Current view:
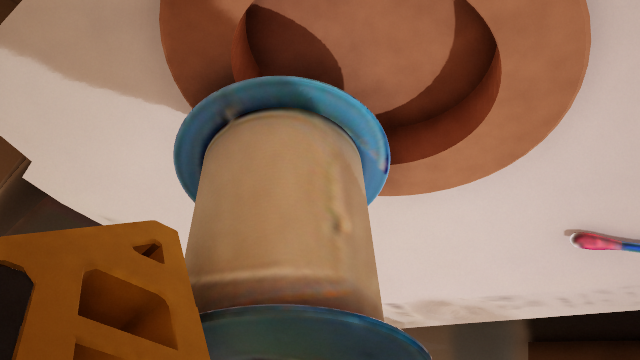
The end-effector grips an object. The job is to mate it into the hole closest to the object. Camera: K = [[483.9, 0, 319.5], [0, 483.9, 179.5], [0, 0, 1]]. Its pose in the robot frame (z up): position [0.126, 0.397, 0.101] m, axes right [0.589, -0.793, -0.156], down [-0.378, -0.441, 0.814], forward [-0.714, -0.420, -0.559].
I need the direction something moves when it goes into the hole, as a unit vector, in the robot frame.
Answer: [0.00, 0.00, -1.00]
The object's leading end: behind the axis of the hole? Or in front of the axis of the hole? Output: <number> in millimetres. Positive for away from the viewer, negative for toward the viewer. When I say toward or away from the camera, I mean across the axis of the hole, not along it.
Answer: 23.6
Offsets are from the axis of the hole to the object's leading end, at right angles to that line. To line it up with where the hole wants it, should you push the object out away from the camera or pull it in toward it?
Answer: Pull in
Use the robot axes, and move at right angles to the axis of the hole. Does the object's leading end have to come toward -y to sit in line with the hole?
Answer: yes
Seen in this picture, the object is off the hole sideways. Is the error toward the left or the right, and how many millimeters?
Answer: Toward the left, 14.4 mm
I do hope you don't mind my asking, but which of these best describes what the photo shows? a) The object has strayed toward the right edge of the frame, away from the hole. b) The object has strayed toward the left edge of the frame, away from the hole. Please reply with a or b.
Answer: b
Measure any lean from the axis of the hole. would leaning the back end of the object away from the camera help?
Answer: yes
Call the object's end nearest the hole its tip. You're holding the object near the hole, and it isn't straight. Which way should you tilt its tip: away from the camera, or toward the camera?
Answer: toward
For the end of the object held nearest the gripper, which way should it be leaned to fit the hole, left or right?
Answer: left
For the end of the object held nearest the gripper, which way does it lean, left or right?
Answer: right
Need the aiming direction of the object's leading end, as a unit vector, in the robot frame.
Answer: [-0.26, 0.04, -0.96]
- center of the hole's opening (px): (360, 85)
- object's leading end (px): (283, 166)
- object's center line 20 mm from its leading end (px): (282, 226)
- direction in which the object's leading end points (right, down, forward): [-0.04, -0.70, 0.71]
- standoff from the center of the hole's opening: 10.0 mm
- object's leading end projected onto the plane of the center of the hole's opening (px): (290, 136)
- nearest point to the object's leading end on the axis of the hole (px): (355, 118)
